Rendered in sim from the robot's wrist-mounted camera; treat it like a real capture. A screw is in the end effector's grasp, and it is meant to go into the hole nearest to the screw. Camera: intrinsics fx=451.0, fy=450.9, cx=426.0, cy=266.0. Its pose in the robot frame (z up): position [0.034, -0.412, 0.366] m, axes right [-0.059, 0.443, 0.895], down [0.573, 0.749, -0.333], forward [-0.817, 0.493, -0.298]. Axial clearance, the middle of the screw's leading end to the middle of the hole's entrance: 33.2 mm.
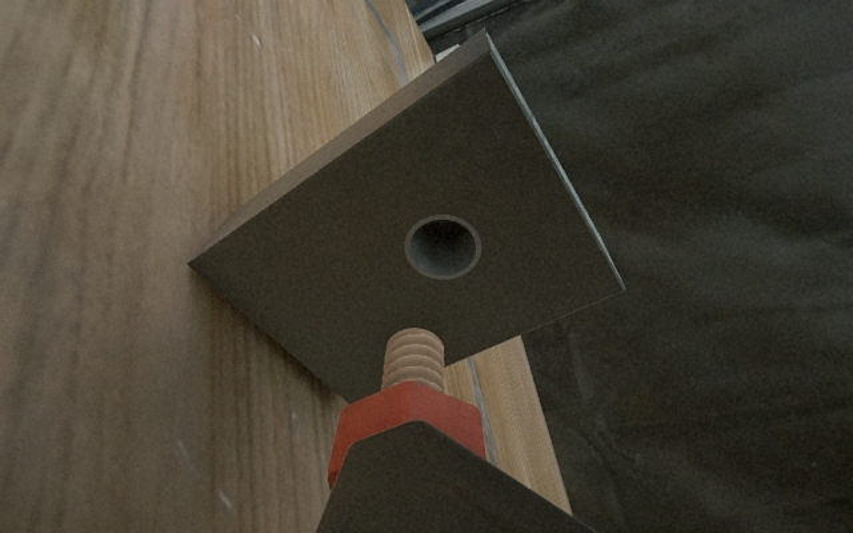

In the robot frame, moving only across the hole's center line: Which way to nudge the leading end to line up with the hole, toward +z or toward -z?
+z
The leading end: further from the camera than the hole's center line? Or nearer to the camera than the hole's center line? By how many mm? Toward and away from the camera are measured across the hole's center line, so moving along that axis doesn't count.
further, 4 mm
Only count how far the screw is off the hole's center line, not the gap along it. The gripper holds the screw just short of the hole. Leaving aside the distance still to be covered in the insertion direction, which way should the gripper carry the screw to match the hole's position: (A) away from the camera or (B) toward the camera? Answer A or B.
B
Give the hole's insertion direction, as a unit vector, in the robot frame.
[-1.00, 0.00, 0.00]
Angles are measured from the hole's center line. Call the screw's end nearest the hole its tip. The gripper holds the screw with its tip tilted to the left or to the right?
The tip is tilted to the left.
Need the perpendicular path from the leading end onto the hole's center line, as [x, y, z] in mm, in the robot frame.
[0.0, -1.2, 6.0]
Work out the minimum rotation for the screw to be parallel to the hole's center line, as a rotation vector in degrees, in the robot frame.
[0, 4, 1]
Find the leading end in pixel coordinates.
[415, 347]
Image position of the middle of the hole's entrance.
[442, 248]
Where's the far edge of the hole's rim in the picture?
[440, 275]
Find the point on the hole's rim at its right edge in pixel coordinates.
[475, 251]
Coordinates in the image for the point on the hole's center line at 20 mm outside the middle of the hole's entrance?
[440, 295]
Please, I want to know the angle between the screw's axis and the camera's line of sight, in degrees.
42°
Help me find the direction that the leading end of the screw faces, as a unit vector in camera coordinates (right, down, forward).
[0.01, -0.53, 0.85]
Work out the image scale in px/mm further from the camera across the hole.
3.1
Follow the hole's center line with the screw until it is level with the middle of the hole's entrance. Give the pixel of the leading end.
[424, 259]
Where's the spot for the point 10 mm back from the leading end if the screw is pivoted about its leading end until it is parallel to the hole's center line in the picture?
[410, 384]
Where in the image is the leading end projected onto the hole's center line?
[438, 335]
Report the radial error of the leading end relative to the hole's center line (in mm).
6 mm
